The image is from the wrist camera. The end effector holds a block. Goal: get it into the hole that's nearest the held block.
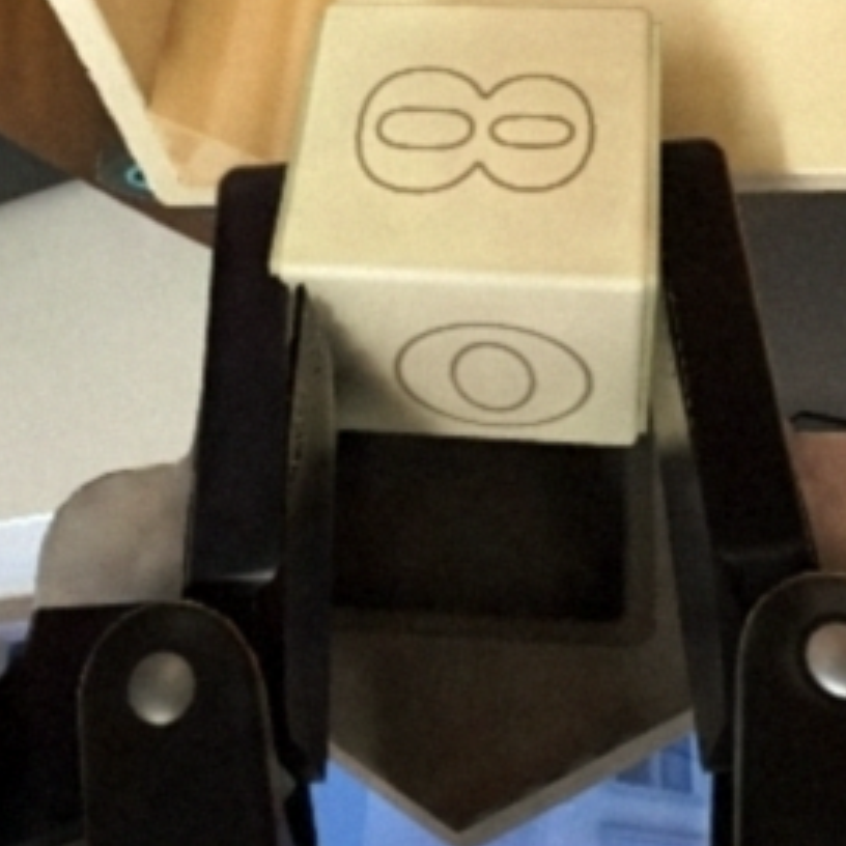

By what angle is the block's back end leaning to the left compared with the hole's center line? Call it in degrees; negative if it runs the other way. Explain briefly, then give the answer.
Leading end at x=492, y=307
20 mm back along its center line: x=484, y=194
If it were straight, that would be at x=488, y=203
The difference has a component of 3.9 px to the left
At about 11.47 px/mm, that's 3.9 / 11.47 = 0.3 mm
Its back end leans asin(0.3 / 20) = 1° that way, so its leading end points to the right
So: 1
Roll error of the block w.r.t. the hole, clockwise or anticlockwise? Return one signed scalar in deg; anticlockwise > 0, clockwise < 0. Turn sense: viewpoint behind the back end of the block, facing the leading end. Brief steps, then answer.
Across its leading end, its midline runs from x=340, y=300 to x=649, y=315
Matched to the hole, that would run from x=339, y=304 to x=649, y=311
So it's rolled about 2° clockwise
So: -2
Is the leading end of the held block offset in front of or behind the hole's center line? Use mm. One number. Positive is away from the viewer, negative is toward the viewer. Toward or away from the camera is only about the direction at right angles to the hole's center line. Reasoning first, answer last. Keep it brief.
Leading end at x=492, y=307, hole at x=473, y=467
Gap along the axis ≈ 23.1 mm
Pushed straight in, it lands at x=495, y=401
Its miss has a component of 65.3 px away from the viewer
Scale that way ≈ 8.51 px/mm
Offset = 65.3 / 8.51 = 7.7 mm
So: 7.7
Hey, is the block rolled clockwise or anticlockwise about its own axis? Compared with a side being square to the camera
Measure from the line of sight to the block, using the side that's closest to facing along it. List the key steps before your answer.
Across its leading end, its midline runs from x=340, y=300 to x=649, y=315
Square to the camera, that would run from x=338, y=317 to x=648, y=298
So it's rolled about 7° clockwise
So: Clockwise
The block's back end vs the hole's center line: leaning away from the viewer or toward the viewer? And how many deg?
3 degrees away
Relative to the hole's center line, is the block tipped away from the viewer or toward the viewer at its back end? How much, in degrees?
3 degrees away
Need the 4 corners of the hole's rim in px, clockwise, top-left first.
x=332, y=330, x=627, y=341, x=633, y=624, x=304, y=605
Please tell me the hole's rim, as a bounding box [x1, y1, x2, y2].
[304, 330, 633, 624]
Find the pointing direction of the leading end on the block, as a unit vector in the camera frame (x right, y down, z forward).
[0.11, 0.58, 0.81]
